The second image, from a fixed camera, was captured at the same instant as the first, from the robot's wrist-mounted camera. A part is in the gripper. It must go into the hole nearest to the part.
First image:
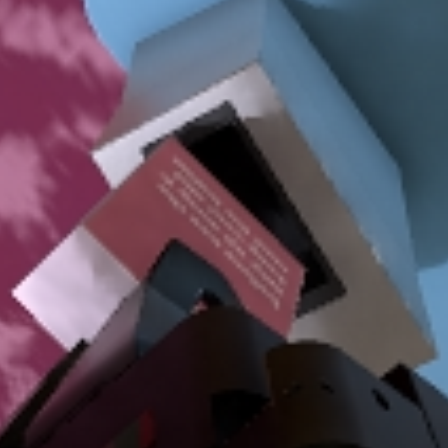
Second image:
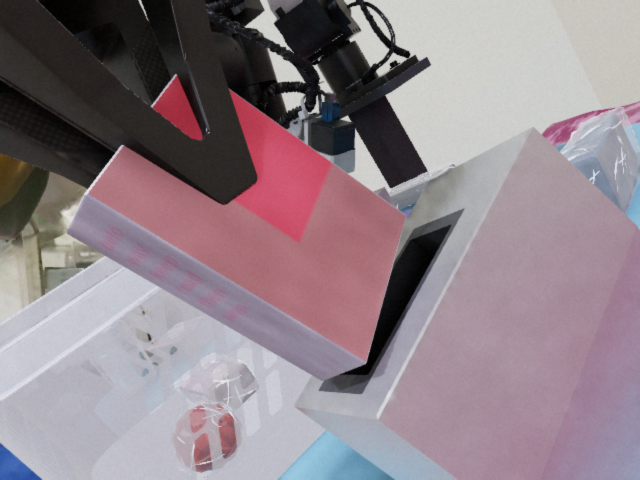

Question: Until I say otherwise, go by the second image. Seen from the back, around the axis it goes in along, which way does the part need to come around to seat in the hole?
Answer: Clockwise
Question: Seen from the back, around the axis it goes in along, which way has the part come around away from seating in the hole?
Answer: Counterclockwise
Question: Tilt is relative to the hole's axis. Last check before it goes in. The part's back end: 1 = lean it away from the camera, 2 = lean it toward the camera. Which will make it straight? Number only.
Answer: 1
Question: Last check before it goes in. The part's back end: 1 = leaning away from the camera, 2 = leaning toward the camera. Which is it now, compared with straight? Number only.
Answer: 2
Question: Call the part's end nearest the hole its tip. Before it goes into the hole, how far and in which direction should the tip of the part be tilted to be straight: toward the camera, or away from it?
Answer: 5° toward the camera
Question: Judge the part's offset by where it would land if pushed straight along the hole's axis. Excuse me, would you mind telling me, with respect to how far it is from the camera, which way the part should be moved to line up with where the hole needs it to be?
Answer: Farther from the camera
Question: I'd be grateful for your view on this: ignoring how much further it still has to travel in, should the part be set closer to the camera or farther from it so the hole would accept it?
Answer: farther
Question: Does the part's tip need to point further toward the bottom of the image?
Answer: Yes
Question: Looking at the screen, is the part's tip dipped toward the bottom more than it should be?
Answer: No
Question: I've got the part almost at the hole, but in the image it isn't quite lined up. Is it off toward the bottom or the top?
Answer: bottom
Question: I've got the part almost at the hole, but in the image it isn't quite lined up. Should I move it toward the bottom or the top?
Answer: top
